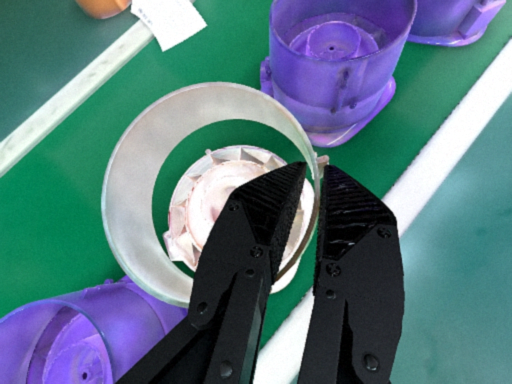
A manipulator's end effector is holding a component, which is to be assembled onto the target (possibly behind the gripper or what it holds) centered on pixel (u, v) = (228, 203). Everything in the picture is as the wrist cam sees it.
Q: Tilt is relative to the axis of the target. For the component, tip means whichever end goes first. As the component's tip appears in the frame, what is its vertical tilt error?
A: Tip tilted up
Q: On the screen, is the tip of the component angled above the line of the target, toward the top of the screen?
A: Yes
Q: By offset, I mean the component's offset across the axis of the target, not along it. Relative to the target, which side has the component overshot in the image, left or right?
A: Right
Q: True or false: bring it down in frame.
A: False
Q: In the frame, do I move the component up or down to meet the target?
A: up
